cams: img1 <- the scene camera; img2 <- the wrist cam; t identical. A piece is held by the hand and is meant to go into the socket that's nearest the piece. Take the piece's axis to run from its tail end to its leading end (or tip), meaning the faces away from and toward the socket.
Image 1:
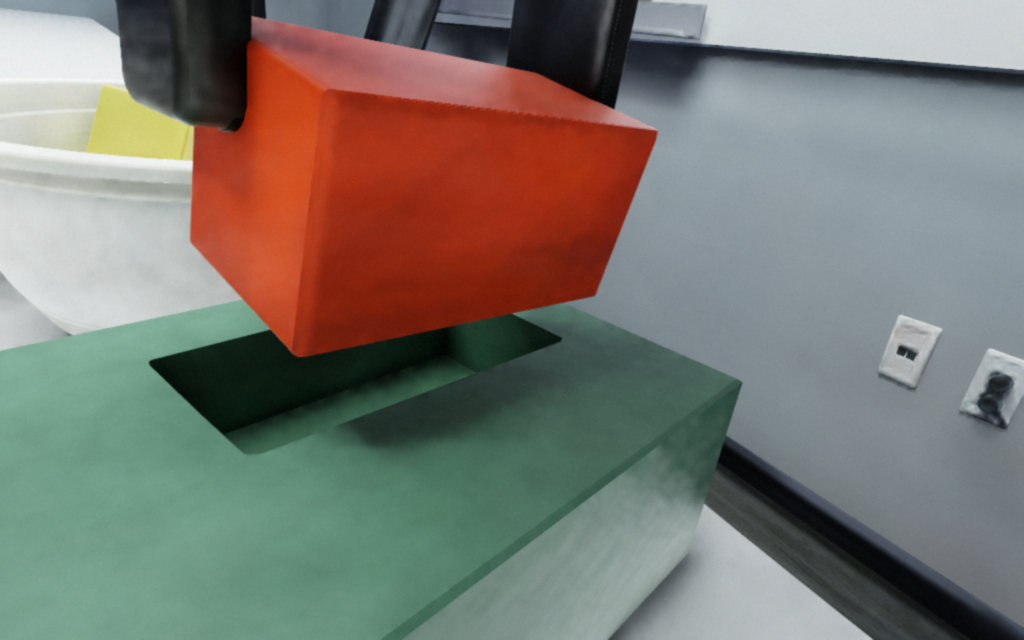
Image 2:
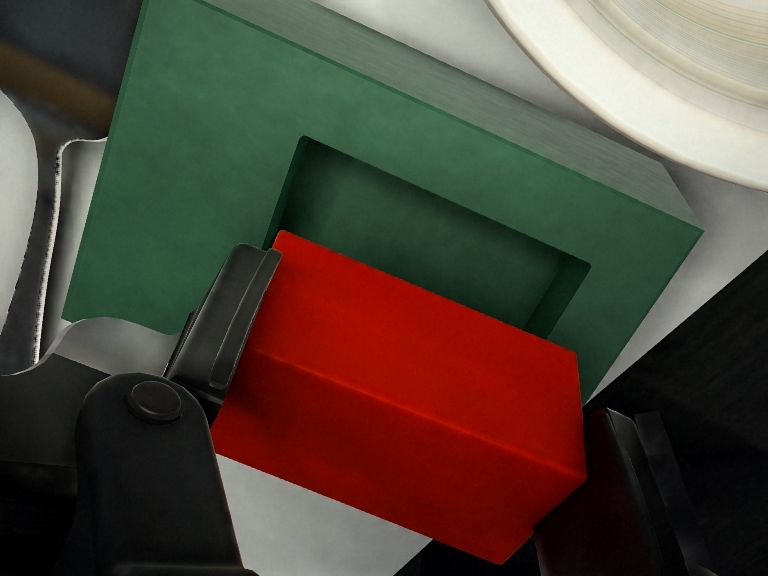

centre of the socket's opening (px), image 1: (380, 349)
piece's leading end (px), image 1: (422, 275)
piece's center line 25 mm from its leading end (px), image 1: (463, 115)
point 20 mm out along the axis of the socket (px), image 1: (383, 235)
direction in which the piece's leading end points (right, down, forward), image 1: [-0.30, 0.83, 0.48]
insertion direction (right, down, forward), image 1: [-0.11, 0.90, 0.41]
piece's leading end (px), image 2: (401, 342)
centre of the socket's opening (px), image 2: (414, 270)
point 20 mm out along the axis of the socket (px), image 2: (405, 318)
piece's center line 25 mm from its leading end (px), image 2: (382, 446)
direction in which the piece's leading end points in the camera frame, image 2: [0.14, -0.62, 0.77]
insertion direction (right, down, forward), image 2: [0.12, -0.45, 0.89]
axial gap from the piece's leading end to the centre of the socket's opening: 16 mm
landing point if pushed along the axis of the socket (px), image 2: (409, 303)
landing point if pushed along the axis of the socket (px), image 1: (417, 362)
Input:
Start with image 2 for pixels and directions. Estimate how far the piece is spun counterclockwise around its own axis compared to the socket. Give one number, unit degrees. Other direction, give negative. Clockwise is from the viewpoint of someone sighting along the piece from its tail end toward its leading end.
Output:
-1
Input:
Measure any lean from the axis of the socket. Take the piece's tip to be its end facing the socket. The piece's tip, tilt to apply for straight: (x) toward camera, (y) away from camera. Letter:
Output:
y
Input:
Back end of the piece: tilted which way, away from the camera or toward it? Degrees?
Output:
Away from the camera, 12°
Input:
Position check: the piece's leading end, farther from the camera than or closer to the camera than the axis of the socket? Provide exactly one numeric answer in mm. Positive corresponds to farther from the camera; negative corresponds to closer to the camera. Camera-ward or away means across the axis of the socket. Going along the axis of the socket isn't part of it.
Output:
+8
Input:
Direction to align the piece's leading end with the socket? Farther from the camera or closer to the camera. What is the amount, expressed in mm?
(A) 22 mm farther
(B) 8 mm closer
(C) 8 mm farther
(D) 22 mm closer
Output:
B
